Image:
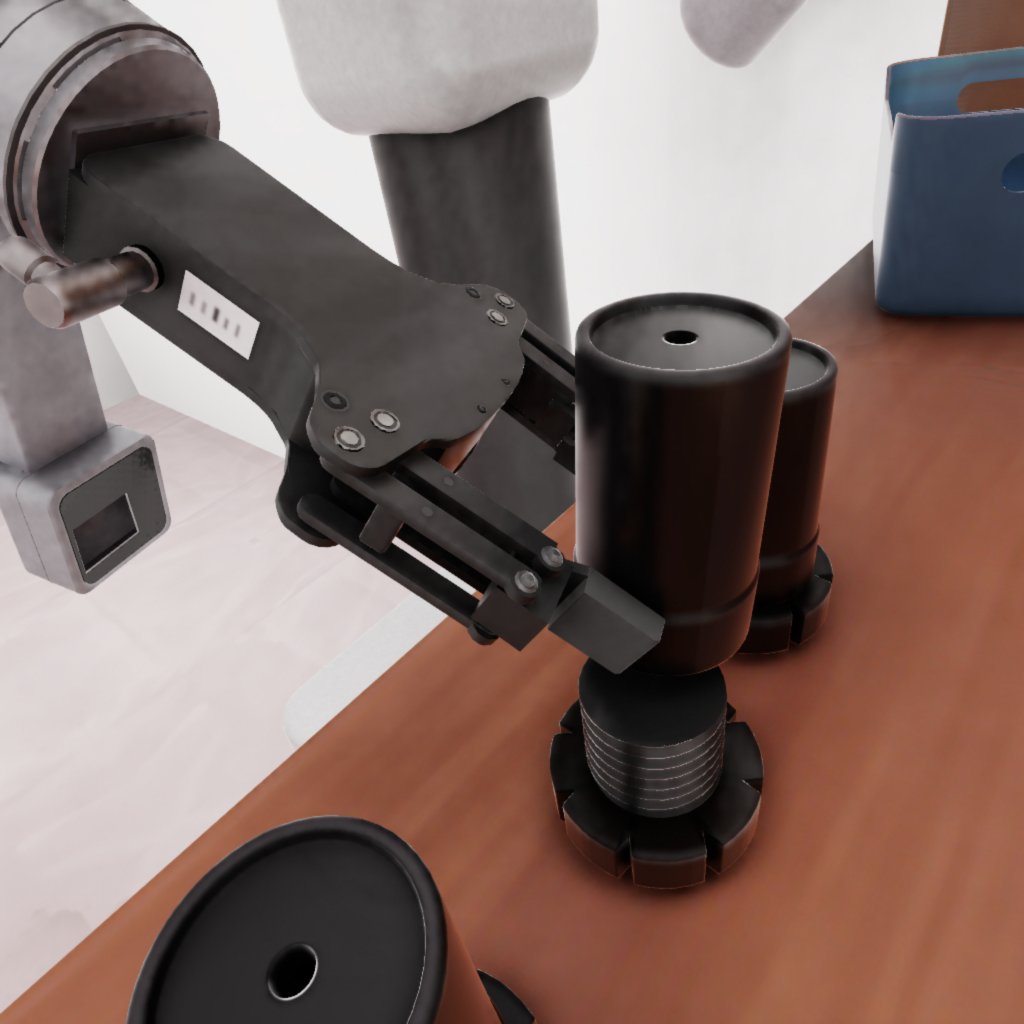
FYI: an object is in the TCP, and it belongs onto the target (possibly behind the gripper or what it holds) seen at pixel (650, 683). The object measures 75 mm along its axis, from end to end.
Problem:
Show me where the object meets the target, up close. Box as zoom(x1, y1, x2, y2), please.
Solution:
zoom(330, 140, 900, 710)
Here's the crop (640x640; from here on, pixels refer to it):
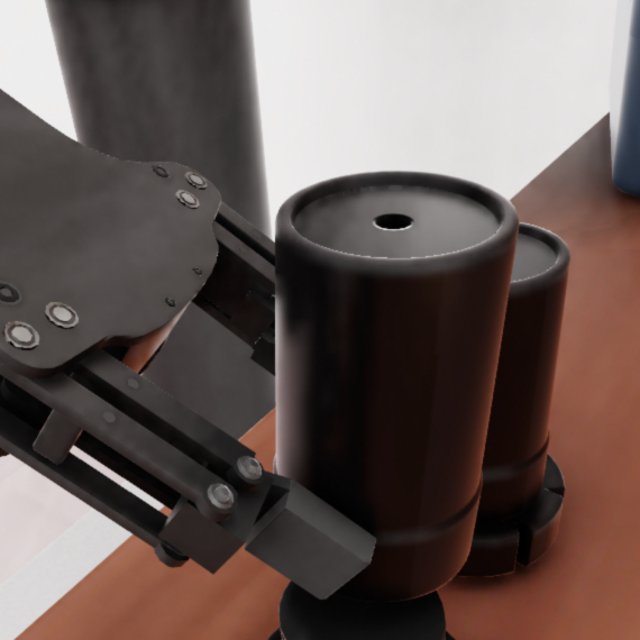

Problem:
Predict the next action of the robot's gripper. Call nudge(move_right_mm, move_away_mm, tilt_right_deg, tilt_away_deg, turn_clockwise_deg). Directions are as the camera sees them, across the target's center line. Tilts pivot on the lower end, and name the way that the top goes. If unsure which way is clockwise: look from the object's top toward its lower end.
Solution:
nudge(-2.8, -16.9, -3, 0, 0)
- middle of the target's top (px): [359, 610]
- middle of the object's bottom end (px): [370, 527]
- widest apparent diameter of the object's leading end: 197 px
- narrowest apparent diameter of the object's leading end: 137 px
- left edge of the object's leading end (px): [275, 522]
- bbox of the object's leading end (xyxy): [274, 464, 471, 603]
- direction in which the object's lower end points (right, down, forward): [0.08, 0.79, 0.60]
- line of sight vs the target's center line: 39 degrees
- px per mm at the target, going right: 4.7

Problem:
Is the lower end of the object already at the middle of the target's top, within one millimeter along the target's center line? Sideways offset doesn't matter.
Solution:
no
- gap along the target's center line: 8 mm
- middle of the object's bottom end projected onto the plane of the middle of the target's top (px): [371, 552]
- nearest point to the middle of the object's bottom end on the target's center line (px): [359, 585]
